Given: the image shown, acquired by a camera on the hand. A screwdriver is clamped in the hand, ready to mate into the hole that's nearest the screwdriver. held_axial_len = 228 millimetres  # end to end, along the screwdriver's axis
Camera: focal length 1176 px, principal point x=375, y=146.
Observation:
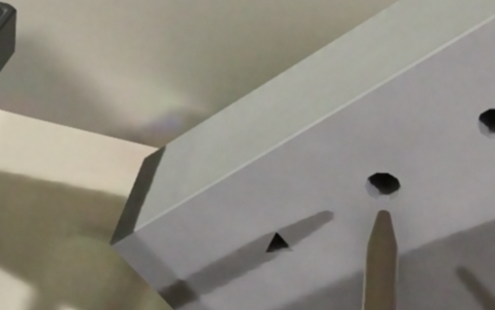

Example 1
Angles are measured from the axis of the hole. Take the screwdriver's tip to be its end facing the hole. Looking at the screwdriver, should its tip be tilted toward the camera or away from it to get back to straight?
away

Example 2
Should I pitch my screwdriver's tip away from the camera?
Yes.
